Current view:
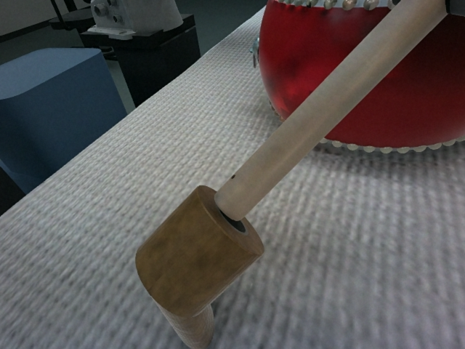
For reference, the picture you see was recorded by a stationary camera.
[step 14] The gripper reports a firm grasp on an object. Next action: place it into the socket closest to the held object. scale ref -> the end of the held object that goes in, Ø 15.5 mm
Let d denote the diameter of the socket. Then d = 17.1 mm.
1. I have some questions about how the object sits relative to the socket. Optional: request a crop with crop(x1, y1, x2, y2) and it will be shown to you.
crop(160, 120, 300, 260)
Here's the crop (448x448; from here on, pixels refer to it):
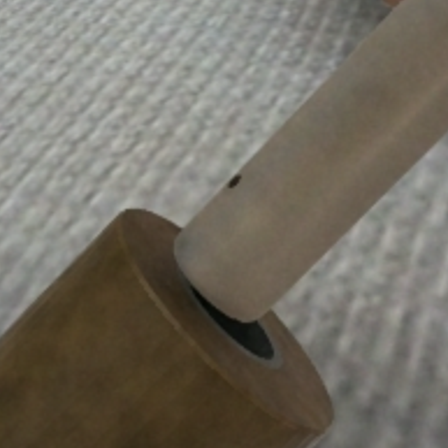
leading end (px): x=208, y=286
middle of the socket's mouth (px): x=230, y=312
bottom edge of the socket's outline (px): x=273, y=357
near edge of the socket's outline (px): x=218, y=325
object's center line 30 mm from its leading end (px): x=369, y=123
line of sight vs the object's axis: 75 degrees
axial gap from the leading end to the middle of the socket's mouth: 2.2 mm
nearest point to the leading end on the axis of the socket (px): x=240, y=301
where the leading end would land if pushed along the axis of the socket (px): x=197, y=297
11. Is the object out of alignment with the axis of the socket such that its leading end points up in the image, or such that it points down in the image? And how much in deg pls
down, 1 degree
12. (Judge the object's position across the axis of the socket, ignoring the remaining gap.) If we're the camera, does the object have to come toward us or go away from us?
away from us
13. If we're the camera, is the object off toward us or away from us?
toward us
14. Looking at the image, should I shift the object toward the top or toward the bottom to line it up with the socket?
Shift it toward the bottom of the image.
